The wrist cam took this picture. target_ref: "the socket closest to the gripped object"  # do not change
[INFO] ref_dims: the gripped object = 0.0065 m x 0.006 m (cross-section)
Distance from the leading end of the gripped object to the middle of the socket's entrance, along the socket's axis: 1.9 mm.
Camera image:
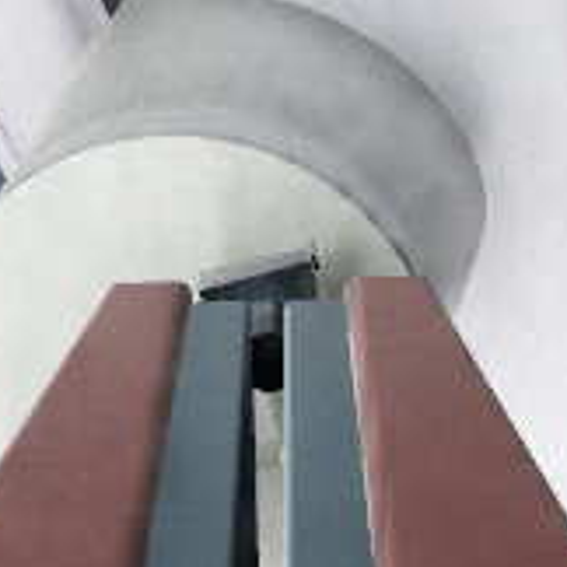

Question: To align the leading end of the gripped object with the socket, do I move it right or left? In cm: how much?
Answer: left, 0.5 cm
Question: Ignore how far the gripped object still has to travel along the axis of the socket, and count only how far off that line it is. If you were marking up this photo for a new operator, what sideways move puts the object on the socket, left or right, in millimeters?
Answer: Left, 5 mm
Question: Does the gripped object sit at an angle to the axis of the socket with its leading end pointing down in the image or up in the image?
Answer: up
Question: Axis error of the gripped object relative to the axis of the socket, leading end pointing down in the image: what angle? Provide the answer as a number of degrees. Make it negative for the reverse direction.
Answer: -6
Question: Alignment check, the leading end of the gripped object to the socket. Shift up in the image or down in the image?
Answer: down
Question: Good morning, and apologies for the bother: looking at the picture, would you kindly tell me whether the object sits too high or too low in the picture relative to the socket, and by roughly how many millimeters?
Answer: Too high, by 6 mm
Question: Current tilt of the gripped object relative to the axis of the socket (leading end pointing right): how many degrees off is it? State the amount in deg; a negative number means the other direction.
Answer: -1
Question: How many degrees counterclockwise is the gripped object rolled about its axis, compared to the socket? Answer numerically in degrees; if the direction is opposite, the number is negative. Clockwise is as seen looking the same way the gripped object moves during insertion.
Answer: 1
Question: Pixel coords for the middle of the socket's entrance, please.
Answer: [177, 405]
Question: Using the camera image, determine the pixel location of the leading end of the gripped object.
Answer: [270, 300]
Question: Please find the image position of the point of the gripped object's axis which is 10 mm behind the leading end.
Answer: [269, 358]
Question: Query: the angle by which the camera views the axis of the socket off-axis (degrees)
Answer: 14°
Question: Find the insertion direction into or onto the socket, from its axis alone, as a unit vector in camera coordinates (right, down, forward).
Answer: [0.02, -0.32, 0.95]
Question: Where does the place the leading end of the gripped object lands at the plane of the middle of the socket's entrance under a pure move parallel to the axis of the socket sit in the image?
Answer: [270, 294]
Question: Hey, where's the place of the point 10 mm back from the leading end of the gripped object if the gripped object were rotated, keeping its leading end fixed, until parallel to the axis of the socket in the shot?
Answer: [265, 338]
